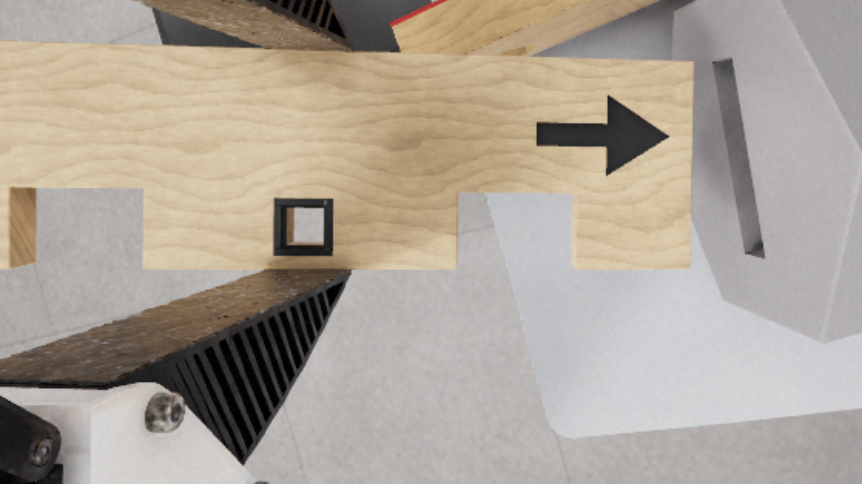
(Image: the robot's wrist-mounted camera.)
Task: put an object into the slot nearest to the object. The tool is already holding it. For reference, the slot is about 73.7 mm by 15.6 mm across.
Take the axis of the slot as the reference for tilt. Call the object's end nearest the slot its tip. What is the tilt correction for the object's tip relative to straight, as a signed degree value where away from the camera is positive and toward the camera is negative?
+6°

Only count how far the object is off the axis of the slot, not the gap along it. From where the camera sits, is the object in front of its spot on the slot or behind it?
in front

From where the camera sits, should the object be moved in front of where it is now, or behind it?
behind

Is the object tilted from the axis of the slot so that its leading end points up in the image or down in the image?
down

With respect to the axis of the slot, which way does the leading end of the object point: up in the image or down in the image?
down

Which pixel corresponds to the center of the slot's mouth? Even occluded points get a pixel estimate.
[738, 158]

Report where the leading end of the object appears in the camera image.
[686, 166]

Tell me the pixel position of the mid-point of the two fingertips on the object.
[324, 160]

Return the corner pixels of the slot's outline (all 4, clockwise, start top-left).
[712, 61], [731, 56], [765, 259], [744, 253]

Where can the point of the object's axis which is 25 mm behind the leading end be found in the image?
[616, 164]

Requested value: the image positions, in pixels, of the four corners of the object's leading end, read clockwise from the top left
[682, 66], [694, 61], [690, 270], [678, 264]

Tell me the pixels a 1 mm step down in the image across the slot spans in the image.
2.7

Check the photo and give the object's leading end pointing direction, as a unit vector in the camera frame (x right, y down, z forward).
[1.00, 0.01, 0.10]

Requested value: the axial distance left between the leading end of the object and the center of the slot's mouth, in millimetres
22.6

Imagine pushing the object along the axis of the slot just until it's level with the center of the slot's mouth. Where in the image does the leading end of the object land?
[743, 154]

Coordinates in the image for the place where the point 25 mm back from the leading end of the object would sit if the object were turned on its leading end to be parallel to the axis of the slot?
[620, 179]
